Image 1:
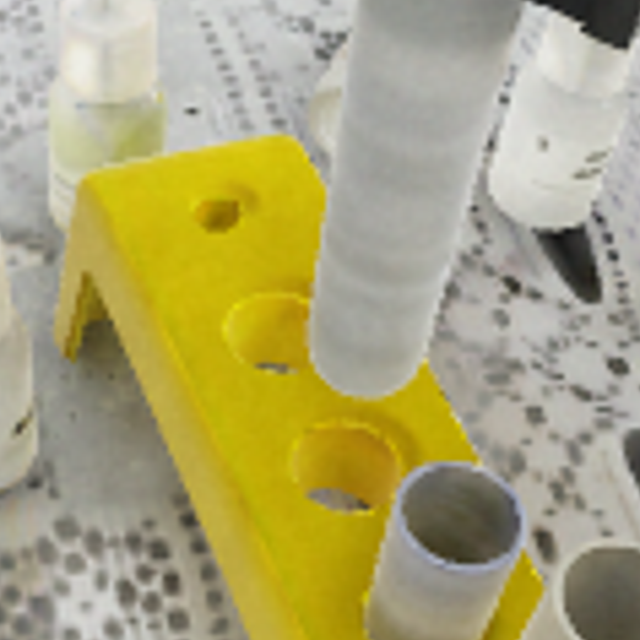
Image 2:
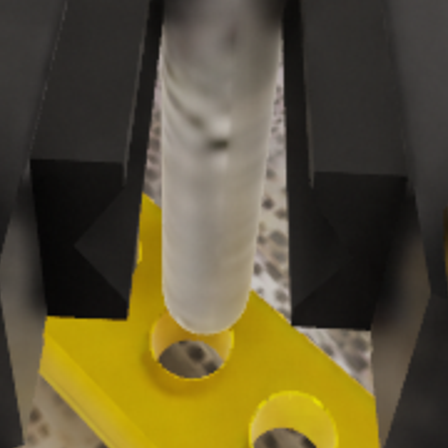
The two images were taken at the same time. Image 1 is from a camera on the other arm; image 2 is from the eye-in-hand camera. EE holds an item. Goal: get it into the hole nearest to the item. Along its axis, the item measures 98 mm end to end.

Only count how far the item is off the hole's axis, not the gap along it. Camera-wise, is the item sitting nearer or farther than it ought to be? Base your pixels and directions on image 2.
nearer
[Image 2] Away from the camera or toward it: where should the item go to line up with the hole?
Away from it
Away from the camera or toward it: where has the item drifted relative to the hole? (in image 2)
Toward it
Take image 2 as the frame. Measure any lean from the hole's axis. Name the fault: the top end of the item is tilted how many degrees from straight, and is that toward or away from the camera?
4 degrees away from the camera
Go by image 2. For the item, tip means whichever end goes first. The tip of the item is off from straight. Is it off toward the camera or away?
toward
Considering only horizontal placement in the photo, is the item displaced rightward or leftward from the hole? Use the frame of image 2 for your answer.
It's displaced rightward.
